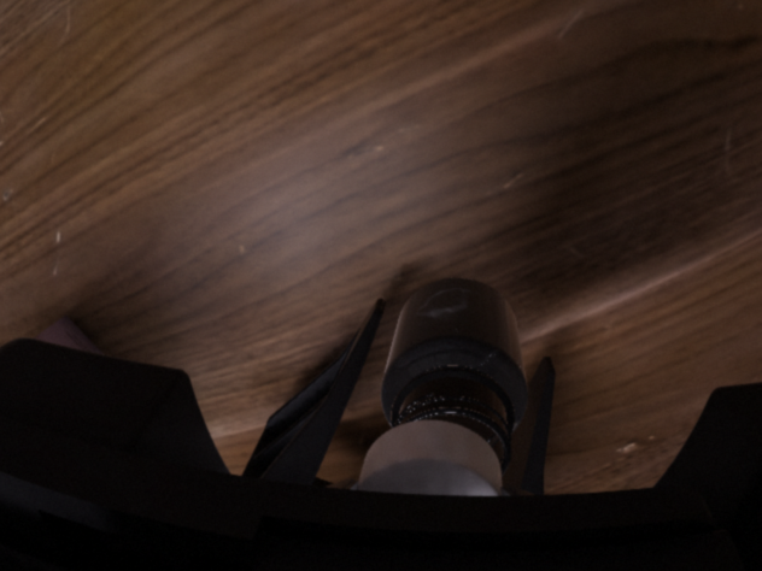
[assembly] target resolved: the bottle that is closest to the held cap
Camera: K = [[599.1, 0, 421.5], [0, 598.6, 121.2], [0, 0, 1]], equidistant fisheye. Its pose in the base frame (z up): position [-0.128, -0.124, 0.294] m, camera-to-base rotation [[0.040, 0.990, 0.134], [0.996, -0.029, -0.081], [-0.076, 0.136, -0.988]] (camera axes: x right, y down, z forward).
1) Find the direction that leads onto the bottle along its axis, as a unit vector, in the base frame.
[0.00, 0.00, -1.00]
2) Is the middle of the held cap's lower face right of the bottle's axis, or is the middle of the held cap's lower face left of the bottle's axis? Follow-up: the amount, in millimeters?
5 mm left
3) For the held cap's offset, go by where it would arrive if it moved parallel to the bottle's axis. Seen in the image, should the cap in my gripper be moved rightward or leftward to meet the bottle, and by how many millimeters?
Rightward, 5 mm
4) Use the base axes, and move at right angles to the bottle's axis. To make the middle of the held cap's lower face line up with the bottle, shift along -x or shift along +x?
-x
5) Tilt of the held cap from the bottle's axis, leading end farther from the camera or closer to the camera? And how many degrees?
6° farther
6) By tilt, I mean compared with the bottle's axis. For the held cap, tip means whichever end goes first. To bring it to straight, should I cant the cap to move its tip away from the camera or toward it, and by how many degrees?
Tip toward the camera, 6°
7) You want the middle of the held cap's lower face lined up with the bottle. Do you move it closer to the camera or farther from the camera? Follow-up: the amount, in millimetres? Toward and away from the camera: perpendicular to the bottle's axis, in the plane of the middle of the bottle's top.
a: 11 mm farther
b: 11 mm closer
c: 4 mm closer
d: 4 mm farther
c
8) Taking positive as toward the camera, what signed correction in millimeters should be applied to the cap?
+4 mm
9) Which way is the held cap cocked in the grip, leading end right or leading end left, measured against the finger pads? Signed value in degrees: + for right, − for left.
3
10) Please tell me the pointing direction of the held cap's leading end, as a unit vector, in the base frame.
[0.10, -0.01, -0.99]
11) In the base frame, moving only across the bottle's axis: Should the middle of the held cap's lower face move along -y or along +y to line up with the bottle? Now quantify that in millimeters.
5 mm +y
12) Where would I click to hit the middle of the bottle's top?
[450, 457]
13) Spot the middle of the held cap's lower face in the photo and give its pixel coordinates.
[431, 475]
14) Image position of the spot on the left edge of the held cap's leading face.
[363, 469]
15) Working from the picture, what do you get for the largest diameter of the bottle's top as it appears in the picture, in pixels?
122
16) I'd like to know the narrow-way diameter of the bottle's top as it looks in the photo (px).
89
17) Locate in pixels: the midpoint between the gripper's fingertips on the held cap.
[424, 496]
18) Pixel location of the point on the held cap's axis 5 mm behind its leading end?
[430, 486]
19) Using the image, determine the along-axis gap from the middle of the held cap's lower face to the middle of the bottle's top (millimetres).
4
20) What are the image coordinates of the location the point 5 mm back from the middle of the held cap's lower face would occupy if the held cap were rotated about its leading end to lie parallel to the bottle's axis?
[430, 487]
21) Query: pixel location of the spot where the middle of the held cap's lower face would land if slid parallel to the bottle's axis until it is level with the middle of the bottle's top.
[432, 466]
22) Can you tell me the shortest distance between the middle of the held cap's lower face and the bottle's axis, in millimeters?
6
